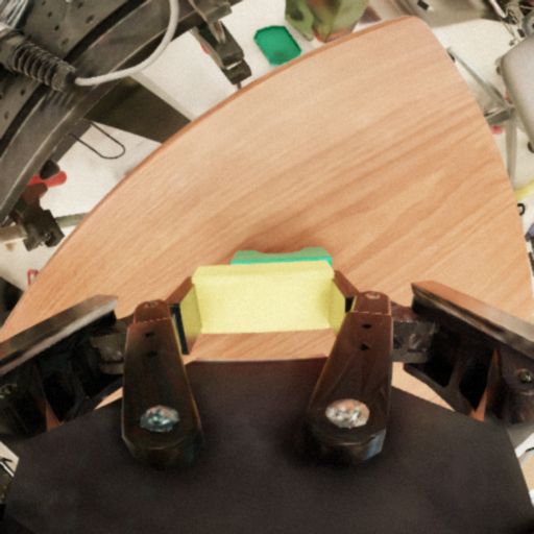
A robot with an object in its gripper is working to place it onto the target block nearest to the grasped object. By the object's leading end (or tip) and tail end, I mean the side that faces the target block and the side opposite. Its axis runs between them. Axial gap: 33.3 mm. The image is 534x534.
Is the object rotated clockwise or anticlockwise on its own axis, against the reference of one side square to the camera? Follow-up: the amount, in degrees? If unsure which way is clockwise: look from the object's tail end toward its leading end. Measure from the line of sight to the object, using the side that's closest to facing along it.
4° anticlockwise
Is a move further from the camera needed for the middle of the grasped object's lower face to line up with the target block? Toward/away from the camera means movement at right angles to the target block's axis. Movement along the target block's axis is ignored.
Yes
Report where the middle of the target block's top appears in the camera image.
(282, 282)
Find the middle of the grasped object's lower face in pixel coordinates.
(263, 290)
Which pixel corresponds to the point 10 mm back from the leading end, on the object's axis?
(263, 300)
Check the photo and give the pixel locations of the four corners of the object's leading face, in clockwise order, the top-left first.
(197, 265), (327, 259), (324, 313), (206, 317)
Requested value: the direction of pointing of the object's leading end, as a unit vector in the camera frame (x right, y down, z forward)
[0.00, -0.37, 0.93]
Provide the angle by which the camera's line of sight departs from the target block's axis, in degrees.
19
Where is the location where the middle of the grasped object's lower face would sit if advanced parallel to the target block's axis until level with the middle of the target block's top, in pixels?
(265, 270)
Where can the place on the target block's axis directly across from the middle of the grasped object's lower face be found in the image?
(285, 304)
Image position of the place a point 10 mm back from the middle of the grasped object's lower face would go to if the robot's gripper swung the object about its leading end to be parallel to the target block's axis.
(263, 298)
